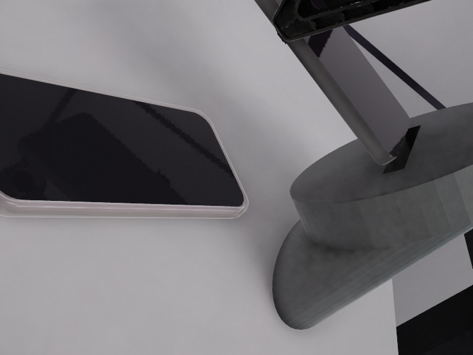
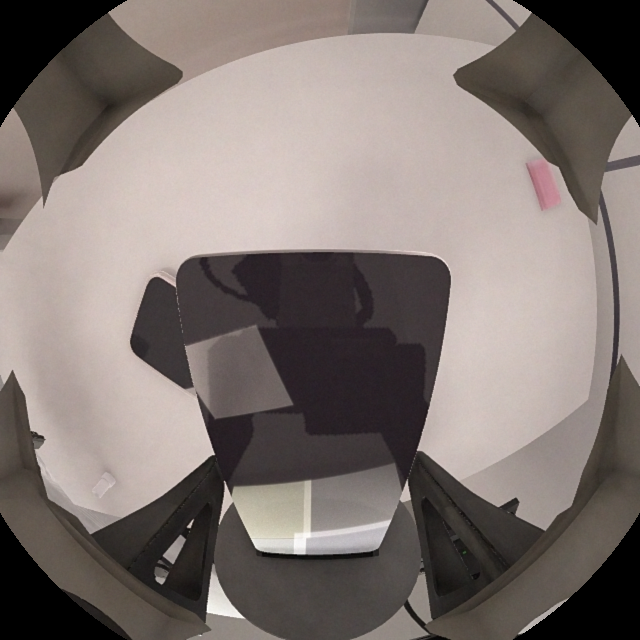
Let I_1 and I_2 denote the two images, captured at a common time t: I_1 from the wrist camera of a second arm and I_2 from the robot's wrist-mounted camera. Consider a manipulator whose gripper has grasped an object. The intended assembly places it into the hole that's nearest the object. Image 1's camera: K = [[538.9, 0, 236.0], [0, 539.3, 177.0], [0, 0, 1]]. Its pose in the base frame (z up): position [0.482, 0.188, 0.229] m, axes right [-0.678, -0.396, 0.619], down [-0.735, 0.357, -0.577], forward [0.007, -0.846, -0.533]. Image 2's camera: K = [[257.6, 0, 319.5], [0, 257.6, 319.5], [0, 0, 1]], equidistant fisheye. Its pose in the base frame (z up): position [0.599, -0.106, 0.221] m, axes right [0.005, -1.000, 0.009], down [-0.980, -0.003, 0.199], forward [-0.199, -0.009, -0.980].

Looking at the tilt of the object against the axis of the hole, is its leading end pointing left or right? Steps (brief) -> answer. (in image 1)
Leading end at [398, 143]
50 mm back along its center line: [344, 70]
If it were straight, that would be at [367, 57]
The difference has a component of 26.2 px left
At about 1.92 px/mm, that's 26.2 / 1.92 = 13.6 mm
Its tail end leans asin(13.6 / 50) = 16° that way, so its leading end points right
Final answer: right

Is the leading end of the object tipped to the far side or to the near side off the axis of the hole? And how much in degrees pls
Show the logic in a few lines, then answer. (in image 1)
If it were straight, the object would be seen about 76° from end-on
It's seen about 79° from end-on
Its tail end leans 79 - 76 = 3° to the far side, so its leading end points to the near side
Final answer: near side, 3 deg
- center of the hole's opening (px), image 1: [403, 147]
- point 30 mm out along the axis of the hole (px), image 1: [385, 96]
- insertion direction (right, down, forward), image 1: [0.39, 0.90, 0.20]
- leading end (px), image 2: [317, 549]
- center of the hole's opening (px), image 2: [317, 552]
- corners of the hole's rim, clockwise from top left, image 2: [257, 540], [377, 540], [379, 555], [255, 555]
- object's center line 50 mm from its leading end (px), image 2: [316, 514]
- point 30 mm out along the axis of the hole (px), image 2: [317, 548]
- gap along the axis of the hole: 3.0 mm
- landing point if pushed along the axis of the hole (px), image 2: [317, 549]
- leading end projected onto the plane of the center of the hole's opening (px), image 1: [400, 148]

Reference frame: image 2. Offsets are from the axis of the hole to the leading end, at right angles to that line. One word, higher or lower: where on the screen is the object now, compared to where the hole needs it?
higher

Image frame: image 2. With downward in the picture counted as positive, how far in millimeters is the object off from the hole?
-1.9 mm
